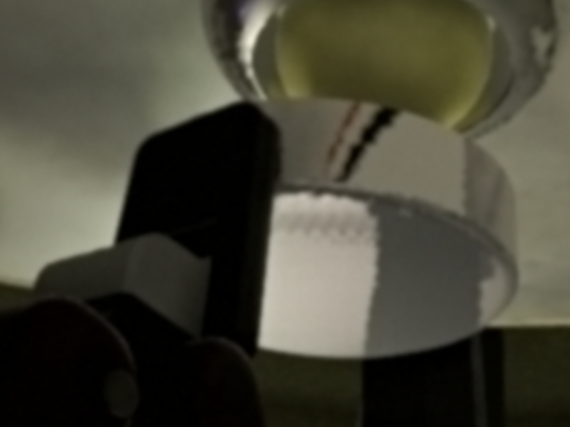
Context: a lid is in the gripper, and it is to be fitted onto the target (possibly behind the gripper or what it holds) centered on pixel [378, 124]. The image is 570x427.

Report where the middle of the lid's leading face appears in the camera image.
(325, 210)

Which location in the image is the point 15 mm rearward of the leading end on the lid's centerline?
(317, 289)

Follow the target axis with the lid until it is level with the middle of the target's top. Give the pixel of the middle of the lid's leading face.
(335, 121)

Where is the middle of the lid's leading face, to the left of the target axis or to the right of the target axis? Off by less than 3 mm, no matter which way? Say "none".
Left
